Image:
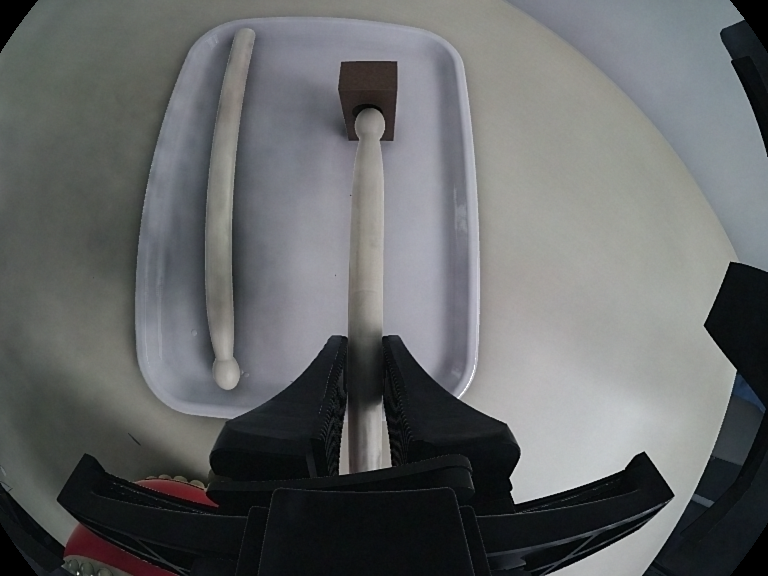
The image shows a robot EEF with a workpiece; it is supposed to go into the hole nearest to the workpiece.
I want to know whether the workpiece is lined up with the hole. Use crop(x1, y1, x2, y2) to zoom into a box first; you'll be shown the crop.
crop(270, 70, 430, 230)
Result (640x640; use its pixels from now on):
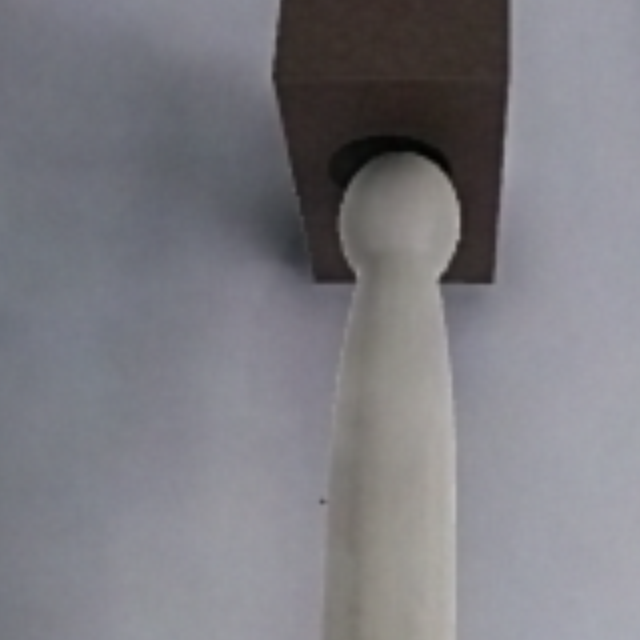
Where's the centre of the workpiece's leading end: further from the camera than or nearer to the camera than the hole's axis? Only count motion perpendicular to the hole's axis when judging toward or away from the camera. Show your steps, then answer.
Leading end at (401, 161), hole at (389, 169)
Gap along the axis ≈ 0.8 mm
Pushed straight in, it lands at (402, 155)
Its miss has a component of 14.1 px nearer to the camera
Scale that way ≈ 4.37 px/mm
Offset = 14.1 / 4.37 = 3.2 mm
=> nearer
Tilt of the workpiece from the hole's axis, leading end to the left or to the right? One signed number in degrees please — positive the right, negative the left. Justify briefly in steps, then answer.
Leading end at (401, 161)
50 mm back along its center line: (390, 525)
If it were straight, that would be at (388, 534)
The difference has a component of 1.4 px to the right
At about 9.19 px/mm, that's 1.4 / 9.19 = 0.2 mm
Its rear end leans asin(0.2 / 50) = 0° that way
=> 0
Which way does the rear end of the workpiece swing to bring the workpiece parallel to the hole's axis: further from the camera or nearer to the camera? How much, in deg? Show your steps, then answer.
If it were straight, the workpiece would be seen about 55° from end-on
It's seen about 52° from end-on
Its rear end leans 55 - 52 = 3° nearer to the camera, so its leading end points further from the camera
=> 3 degrees further
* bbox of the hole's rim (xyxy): [328, 135, 450, 201]
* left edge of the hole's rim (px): (327, 168)
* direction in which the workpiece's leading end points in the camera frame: [0.01, -1.00, 0.10]
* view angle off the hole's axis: 55 degrees
